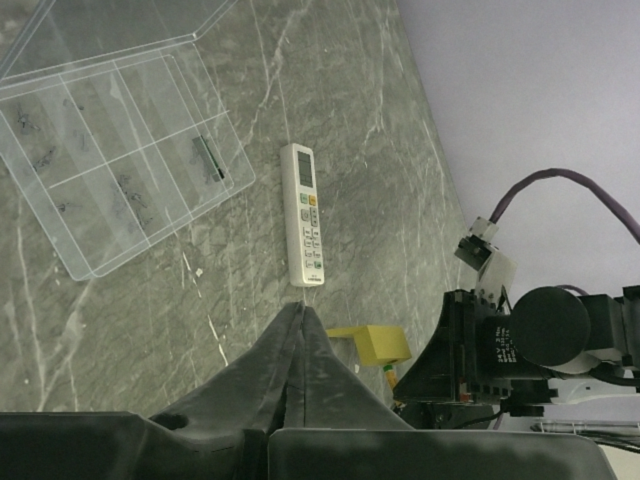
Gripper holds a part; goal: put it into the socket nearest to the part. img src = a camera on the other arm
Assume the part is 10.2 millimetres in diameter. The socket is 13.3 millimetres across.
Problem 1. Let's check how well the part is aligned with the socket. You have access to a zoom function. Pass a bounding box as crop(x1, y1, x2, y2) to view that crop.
crop(360, 330, 460, 430)
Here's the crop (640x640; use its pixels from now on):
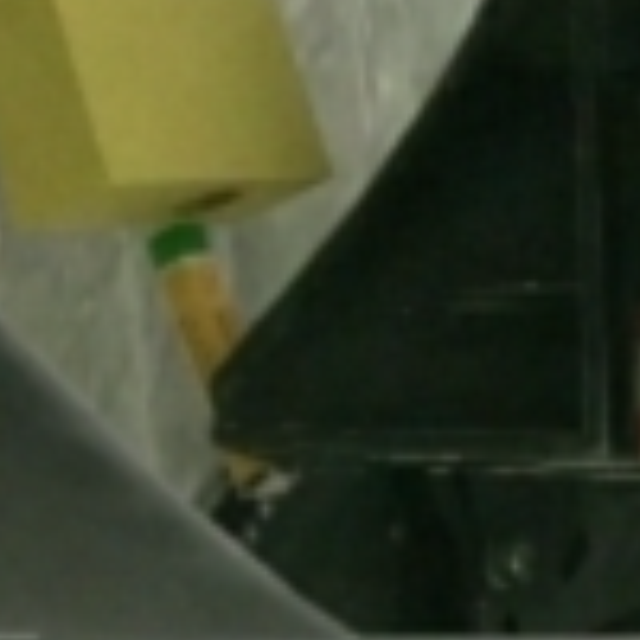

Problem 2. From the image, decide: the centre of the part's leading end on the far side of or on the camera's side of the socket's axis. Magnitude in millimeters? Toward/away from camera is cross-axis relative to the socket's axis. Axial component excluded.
Hard to tell from this view: somewhere between 10.0 mm to the camera's side and 10.0 mm to the far side. I'd look again from closer, or from another side.

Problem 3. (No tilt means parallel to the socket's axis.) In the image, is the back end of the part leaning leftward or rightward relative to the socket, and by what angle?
Rightward, 4°

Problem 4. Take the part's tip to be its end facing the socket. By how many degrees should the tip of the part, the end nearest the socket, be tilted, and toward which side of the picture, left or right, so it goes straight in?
4° to the right

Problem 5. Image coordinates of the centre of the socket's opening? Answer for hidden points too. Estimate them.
(204, 203)

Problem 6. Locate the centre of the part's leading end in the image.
(171, 229)

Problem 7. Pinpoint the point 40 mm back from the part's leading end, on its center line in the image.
(262, 461)

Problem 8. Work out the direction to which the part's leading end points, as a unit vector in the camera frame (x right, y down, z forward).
[-0.28, -0.77, 0.57]

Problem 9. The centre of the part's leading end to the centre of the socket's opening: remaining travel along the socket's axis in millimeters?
2.4 mm

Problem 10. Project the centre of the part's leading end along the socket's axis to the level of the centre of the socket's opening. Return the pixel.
(167, 215)
